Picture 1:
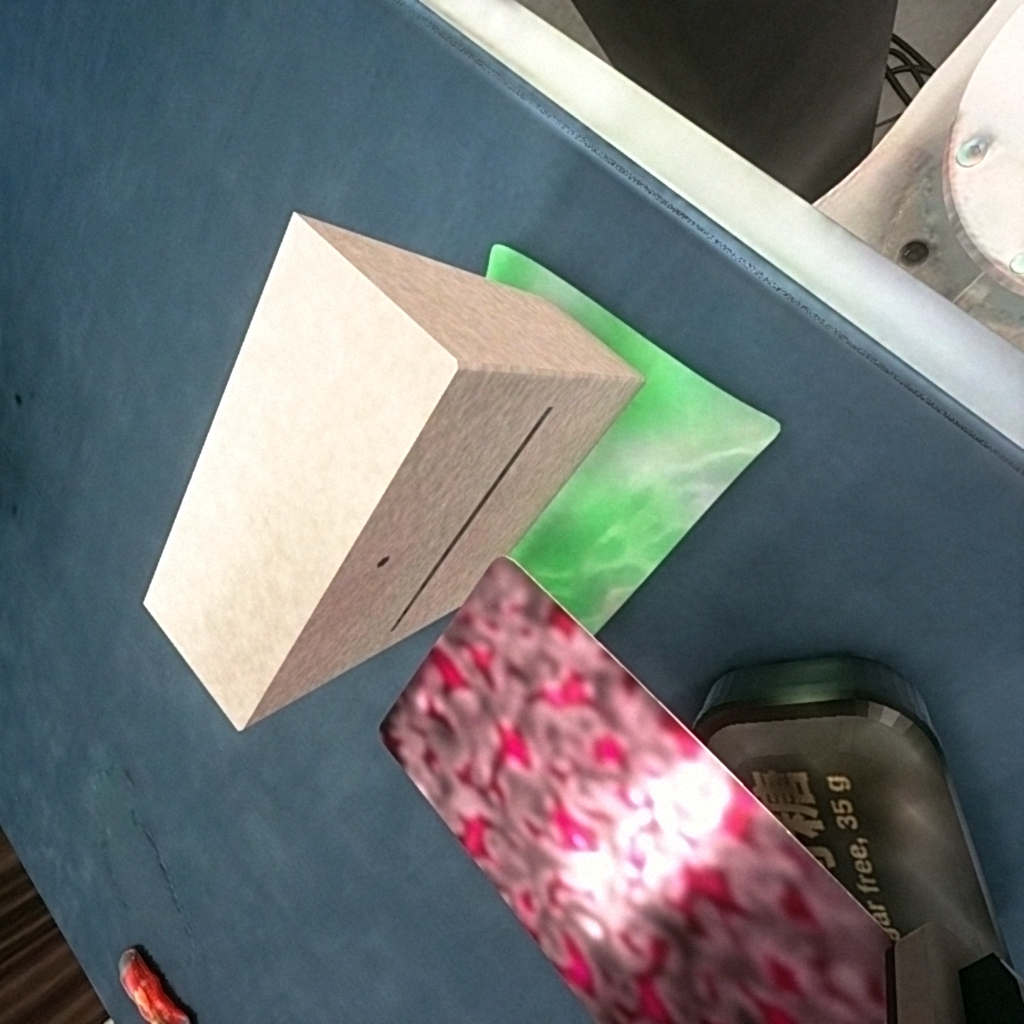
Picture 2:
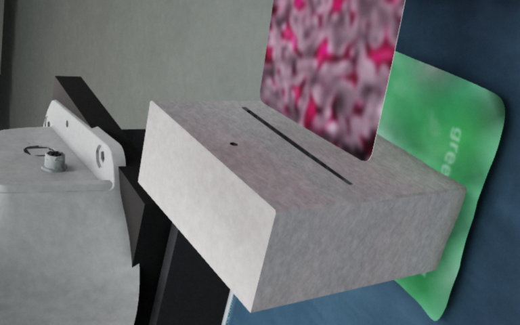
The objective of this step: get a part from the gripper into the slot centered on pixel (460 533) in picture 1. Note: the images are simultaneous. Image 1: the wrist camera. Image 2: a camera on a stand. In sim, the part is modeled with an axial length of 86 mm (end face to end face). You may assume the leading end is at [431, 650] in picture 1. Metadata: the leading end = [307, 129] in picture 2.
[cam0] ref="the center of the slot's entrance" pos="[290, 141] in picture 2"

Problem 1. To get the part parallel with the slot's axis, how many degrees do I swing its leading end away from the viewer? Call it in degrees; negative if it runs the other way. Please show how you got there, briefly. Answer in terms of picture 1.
Leading end at [431, 650]
50 mm back along its center line: [617, 868]
If it were straight, that would be at [617, 858]
The difference has a component of 8.2 px toward the viewer
At about 1.8 px/mm, that's 8.2 / 1.8 = 4.6 mm
Its tail end leans asin(4.6 / 50) = 5° that way, so its leading end points away from the viewer
Answer: -5

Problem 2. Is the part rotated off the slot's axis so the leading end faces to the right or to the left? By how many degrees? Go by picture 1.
1° right

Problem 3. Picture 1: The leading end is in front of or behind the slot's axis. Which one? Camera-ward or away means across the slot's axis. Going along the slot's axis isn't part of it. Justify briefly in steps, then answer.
Picture 1: leading end at [431, 650], slot at [460, 533]
Picture 2: leading end at [307, 129], slot at [290, 141]
Let g be the gap along the axis, d the offset away from picture 1's camera, and s the offset to the right in picture 1
s ≈ -20.3 mm
In picture 1 it looks 12.6 mm out along the axis: 0.96 g + 0.29 d + 0.03 s = 12.6
In picture 2 it looks 4.2 mm across the axis (right is positive): 1.0 d - 0.05 s = 4.2
Solving: g = 12.8 mm, d = 3.2 mm
Answer: behind

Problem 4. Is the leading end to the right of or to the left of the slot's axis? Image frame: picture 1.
left
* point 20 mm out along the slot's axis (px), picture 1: [528, 602]
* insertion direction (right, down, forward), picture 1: [-0.69, -0.68, 0.25]
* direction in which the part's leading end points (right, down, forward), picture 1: [-0.68, -0.65, 0.34]
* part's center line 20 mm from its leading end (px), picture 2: [318, 66]
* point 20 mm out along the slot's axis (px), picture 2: [304, 87]
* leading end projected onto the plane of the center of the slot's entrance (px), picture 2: [298, 165]
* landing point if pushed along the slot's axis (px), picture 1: [390, 604]

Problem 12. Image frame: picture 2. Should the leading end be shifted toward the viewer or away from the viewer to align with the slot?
away

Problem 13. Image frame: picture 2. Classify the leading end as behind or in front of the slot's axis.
in front
